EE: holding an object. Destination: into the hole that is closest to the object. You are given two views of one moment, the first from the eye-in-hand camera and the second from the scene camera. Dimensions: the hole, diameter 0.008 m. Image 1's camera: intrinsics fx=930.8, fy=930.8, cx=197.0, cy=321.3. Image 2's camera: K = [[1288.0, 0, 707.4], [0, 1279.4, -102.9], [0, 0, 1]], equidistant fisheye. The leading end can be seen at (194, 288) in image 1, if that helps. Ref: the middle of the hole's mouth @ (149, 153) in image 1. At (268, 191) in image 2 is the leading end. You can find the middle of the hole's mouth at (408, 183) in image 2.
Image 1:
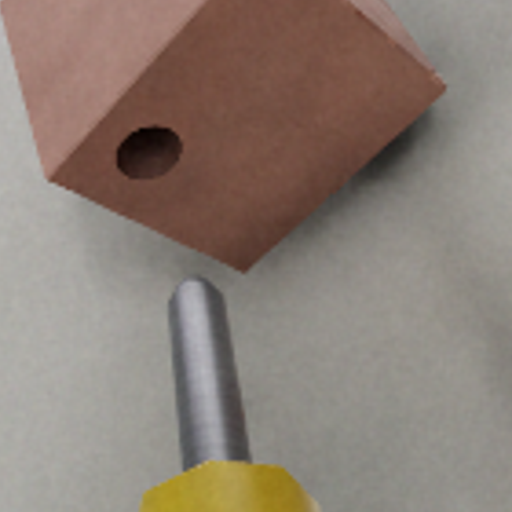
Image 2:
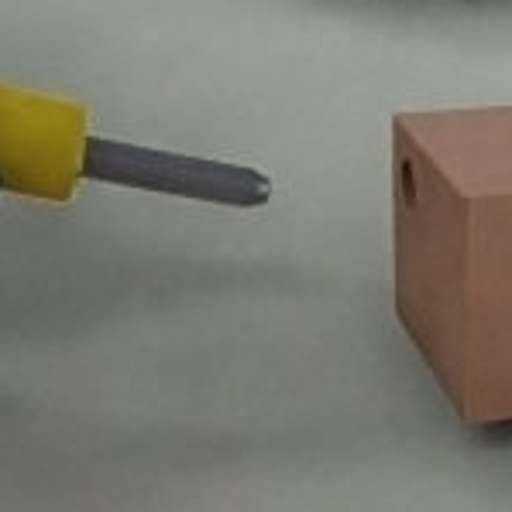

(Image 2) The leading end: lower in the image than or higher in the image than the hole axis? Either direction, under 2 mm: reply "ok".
ok
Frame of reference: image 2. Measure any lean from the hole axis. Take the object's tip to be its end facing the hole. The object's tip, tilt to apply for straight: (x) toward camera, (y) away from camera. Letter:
x
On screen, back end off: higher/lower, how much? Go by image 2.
Higher, 13.7°
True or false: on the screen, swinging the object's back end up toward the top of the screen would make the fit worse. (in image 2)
True
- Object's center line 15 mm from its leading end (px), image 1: (207, 393)
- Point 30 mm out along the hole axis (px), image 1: (224, 352)
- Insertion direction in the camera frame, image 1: [-0.27, -0.75, 0.60]
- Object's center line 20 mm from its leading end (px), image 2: (134, 166)
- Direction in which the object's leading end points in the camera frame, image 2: [0.84, 0.24, 0.49]
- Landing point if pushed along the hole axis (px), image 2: (407, 180)
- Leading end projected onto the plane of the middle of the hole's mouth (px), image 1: (144, 155)
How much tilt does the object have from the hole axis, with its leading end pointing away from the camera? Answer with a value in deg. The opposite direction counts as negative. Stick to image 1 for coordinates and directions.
11.9
